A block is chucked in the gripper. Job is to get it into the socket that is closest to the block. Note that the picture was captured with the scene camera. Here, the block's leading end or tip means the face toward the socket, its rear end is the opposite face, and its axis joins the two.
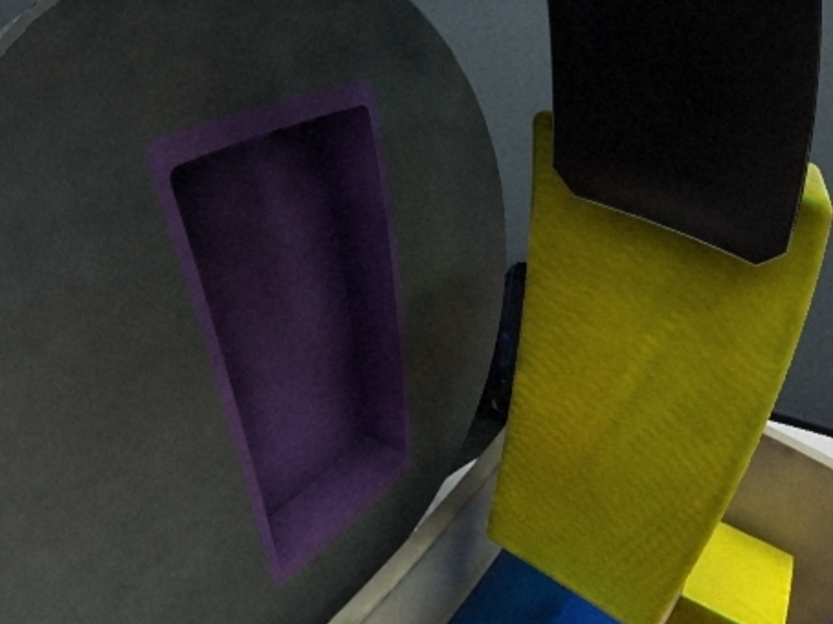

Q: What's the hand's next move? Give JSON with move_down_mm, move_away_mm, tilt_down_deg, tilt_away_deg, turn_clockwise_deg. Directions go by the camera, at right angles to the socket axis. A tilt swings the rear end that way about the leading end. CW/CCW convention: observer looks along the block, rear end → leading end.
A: {"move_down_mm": 13.5, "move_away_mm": -14.0, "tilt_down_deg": -3, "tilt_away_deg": -2, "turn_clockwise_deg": -3}
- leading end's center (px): [558, 324]
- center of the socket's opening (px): [326, 352]
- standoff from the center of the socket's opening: 25.8 mm
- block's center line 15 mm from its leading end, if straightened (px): [662, 363]
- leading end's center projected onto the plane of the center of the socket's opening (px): [402, 279]
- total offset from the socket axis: 19.4 mm
